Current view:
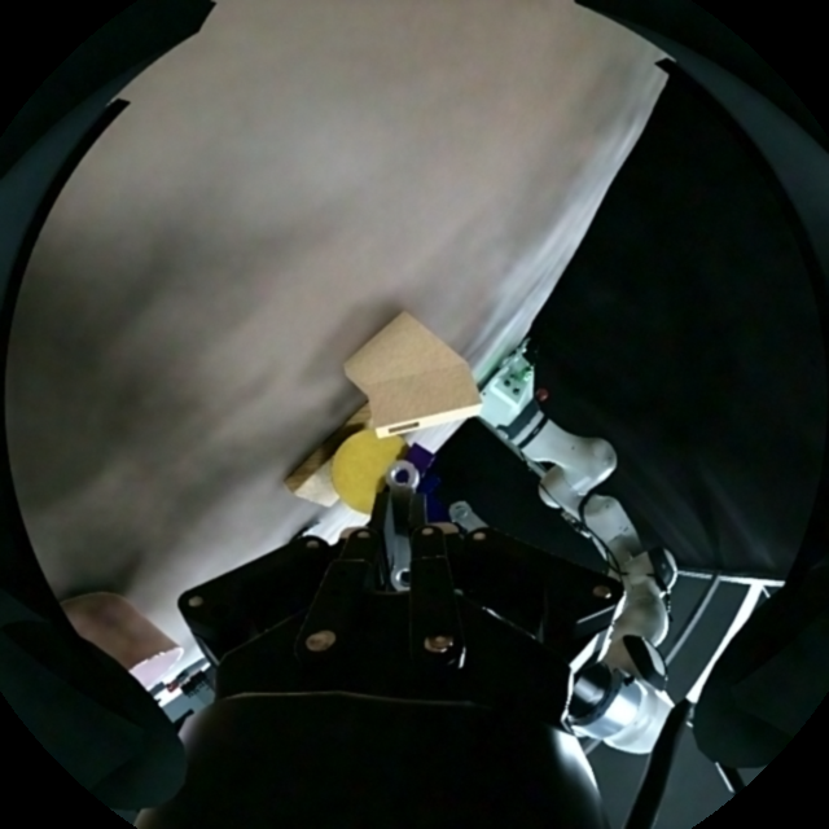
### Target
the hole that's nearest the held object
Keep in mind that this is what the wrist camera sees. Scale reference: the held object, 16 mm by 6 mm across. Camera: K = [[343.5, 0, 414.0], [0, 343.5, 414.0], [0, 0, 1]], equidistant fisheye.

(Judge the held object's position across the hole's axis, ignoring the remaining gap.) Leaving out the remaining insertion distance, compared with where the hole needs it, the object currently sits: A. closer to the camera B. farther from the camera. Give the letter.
A

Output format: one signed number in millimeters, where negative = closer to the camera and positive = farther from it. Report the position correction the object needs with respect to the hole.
7.0

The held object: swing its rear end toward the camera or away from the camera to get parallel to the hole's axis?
toward

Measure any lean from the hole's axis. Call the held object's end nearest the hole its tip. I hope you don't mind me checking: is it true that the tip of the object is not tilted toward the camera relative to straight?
No

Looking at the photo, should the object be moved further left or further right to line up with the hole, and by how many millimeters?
Further right, 5.5 mm

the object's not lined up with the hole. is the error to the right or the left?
to the left

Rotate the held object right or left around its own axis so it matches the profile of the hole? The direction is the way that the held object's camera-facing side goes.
right

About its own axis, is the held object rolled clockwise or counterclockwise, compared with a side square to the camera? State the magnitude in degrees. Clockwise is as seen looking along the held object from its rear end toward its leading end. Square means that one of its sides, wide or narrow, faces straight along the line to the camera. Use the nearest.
counterclockwise, 13.2 deg

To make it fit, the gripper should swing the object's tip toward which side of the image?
Left

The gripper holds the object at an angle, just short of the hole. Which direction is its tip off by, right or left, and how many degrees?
Right, 11.3 degrees

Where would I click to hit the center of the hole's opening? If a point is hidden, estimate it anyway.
(403, 427)

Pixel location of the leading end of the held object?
(401, 460)

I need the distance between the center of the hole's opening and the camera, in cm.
18.9 cm

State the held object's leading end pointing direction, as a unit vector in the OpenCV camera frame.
[-0.05, -0.96, 0.26]

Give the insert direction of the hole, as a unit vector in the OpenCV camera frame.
[-0.24, -0.88, 0.41]

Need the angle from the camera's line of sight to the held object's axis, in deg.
82.4 deg

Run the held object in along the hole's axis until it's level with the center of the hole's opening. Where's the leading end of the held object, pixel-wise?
(392, 425)
